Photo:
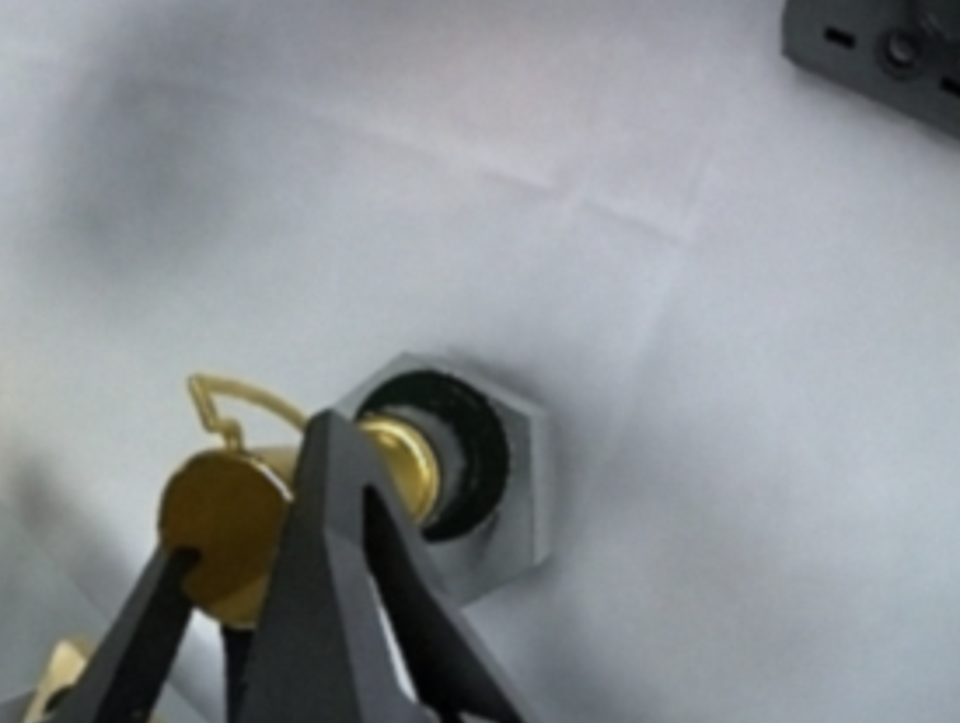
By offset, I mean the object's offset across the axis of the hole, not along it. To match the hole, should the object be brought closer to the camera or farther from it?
Farther

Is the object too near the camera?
Yes

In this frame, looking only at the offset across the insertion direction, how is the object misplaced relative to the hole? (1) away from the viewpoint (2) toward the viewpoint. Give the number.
2

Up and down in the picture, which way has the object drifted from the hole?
Up

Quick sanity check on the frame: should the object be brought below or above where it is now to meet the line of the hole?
Below

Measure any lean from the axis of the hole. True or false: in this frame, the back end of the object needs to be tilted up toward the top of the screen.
True
